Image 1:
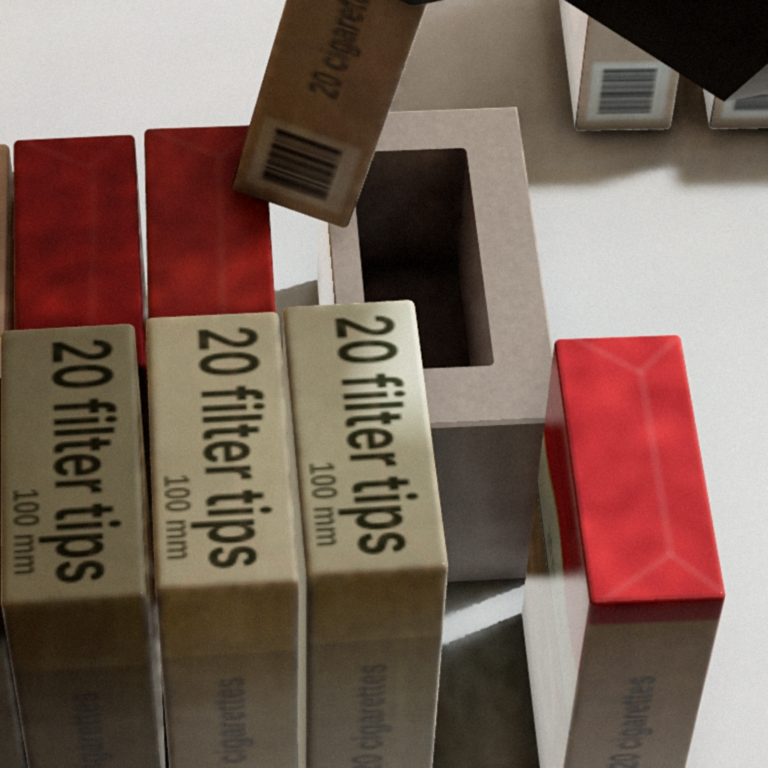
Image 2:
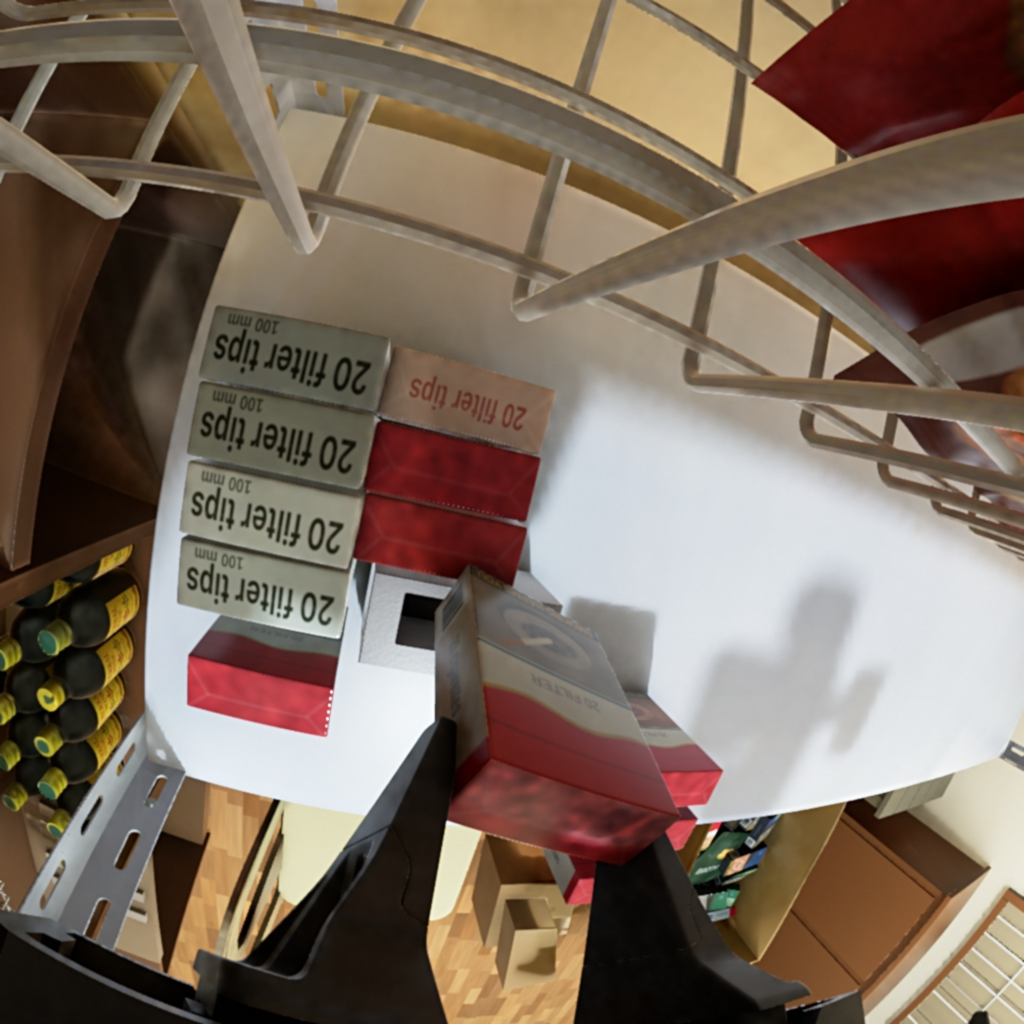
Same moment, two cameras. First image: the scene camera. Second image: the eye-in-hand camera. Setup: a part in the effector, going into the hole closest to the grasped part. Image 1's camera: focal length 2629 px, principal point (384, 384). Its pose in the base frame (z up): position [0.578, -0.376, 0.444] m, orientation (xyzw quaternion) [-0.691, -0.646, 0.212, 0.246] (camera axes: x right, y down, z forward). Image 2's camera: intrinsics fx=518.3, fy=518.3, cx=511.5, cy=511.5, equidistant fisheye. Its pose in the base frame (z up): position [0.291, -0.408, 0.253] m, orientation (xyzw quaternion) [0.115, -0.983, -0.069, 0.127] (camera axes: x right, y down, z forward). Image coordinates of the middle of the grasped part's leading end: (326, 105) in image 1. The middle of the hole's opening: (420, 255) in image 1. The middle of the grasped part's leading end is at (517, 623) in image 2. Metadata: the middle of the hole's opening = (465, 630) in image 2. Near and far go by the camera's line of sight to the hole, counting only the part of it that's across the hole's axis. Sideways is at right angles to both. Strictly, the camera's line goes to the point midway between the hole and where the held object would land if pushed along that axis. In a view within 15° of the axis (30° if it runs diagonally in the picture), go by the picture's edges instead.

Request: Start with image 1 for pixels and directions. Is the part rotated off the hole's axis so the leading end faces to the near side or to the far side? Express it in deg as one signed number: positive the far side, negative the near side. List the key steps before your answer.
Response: Leading end at (326, 105)
20 mm back along its center line: (349, 34)
If it were straight, that would be at (327, 28)
The difference has a component of 3.5 px to the near side
At about 3.87 px/mm, that's 3.5 / 3.87 = 0.9 mm
Its back end leans asin(0.9 / 20) = 3° that way, so its leading end points to the far side
=> +3
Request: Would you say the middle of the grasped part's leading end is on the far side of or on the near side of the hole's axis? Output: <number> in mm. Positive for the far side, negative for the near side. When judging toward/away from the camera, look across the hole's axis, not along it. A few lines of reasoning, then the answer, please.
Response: Image 1: leading end at (326, 105), hole at (420, 255)
Image 2: leading end at (517, 623), hole at (465, 630)
Let g be the gap along the axis, d the offset away from image 1's camera, and s the offset to the right in image 1
s ≈ -18.9 mm
In image 1 it looks 27.3 mm out along the axis: 0.65 g + 0.76 d + 0.02 s = 27.3
In image 2 it looks 18.1 mm across the axis (right is positive): 0.78 d - 0.62 s = 18.1
Solving: g = 33.0 mm, d = 8.2 mm
=> +8.2
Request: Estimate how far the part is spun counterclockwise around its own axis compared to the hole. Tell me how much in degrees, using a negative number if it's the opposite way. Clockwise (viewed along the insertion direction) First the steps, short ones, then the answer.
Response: Across its leading end, its midline runs from (270, 85) to (383, 125)
Matched to the hole, that would run from (268, 99) to (384, 111)
So it's rolled about 18° clockwise
=> -18
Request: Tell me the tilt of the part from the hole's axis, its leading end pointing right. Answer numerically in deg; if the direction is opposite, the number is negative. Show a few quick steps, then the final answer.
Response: Leading end at (326, 105)
20 mm back along its center line: (349, 34)
If it were straight, that would be at (327, 28)
The difference has a component of 22.3 px right
At about 5.48 px/mm, that's 22.3 / 5.48 = 4.1 mm
Its back end leans asin(4.1 / 20) = 12° that way, so its leading end points left
=> -12
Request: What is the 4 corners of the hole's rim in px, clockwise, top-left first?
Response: (350, 152), (466, 147), (494, 365), (370, 371)
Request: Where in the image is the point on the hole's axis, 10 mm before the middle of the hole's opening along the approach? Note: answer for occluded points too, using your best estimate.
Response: (422, 221)
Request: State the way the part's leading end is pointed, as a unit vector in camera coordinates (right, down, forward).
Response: [-0.23, 0.56, 0.80]
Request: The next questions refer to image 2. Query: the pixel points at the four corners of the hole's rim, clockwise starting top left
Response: (405, 591), (535, 614), (522, 663), (394, 644)
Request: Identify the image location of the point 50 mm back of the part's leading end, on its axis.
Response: (541, 716)
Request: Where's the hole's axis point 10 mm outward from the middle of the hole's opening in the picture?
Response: (469, 639)
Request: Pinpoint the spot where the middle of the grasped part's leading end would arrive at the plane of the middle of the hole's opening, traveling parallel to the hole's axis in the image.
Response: (498, 594)
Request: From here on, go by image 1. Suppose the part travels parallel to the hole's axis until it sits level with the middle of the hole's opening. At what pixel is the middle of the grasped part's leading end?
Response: (325, 221)
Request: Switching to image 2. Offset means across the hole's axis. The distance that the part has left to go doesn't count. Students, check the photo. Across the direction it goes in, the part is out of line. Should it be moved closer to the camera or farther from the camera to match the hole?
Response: Farther
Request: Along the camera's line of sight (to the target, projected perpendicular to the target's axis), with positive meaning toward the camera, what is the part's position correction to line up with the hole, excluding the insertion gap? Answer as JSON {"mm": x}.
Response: {"mm": -7.8}
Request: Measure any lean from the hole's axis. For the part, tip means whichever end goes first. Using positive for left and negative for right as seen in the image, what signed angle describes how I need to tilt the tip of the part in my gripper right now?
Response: 10°
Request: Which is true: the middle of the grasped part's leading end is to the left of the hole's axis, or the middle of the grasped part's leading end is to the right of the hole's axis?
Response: right
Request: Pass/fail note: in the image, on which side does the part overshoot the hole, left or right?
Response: Right
